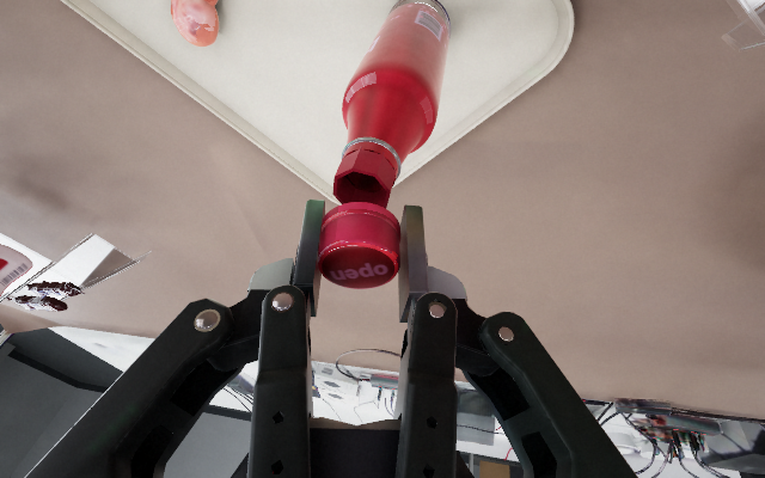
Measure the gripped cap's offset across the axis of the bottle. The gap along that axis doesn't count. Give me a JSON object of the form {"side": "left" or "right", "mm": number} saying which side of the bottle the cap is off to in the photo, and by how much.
{"side": "right", "mm": 4.4}
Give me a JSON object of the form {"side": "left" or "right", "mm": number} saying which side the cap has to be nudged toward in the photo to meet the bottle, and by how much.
{"side": "left", "mm": 4.4}
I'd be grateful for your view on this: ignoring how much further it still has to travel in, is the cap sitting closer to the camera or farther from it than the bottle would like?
farther
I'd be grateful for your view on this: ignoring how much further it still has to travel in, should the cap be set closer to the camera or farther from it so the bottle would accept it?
closer
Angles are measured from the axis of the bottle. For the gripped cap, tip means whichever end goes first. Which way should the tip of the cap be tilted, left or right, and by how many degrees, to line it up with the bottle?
Right, 10 degrees
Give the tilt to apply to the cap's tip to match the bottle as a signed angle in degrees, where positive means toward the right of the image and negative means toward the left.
+10°
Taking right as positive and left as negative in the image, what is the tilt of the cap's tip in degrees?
-10°
